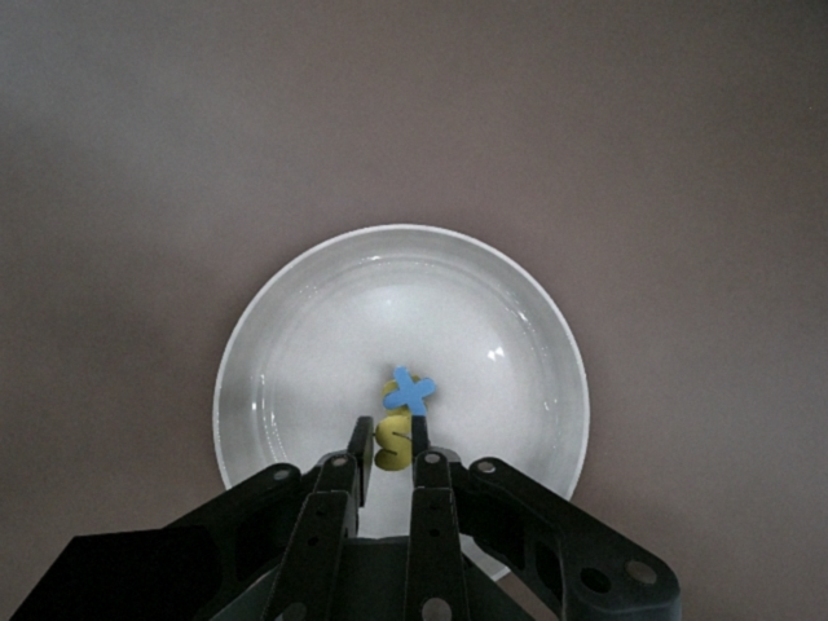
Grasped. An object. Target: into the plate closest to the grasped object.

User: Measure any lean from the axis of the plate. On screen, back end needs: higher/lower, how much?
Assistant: Lower, 11°

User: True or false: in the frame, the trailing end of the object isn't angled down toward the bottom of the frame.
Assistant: True

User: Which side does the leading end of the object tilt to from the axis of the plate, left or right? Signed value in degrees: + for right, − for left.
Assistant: 1

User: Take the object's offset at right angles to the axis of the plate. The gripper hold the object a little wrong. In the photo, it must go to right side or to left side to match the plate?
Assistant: Right side

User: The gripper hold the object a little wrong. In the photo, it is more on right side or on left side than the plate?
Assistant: Left side

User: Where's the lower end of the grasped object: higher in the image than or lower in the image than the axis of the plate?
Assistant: lower

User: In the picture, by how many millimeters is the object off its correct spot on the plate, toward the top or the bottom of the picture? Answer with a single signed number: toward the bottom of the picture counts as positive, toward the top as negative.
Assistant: +15.9 mm

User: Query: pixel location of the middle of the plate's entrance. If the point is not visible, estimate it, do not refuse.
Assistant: (404, 406)

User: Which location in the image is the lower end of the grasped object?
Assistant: (395, 441)

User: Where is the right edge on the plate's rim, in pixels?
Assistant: (584, 405)

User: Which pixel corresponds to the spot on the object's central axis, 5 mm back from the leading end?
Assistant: (394, 442)

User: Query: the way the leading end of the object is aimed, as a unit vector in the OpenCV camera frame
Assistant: [-0.01, 0.28, 0.96]

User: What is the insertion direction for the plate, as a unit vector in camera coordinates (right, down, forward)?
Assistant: [-0.02, 0.09, 1.00]

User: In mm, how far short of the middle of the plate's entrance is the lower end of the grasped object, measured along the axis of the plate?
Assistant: Unclear from nearly end-on: roughly 0 to 19 mm. A side view would help.

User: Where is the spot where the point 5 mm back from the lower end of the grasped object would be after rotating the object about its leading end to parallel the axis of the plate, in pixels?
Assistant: (395, 444)

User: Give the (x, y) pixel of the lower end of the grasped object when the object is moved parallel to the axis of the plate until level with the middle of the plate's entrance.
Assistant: (395, 437)
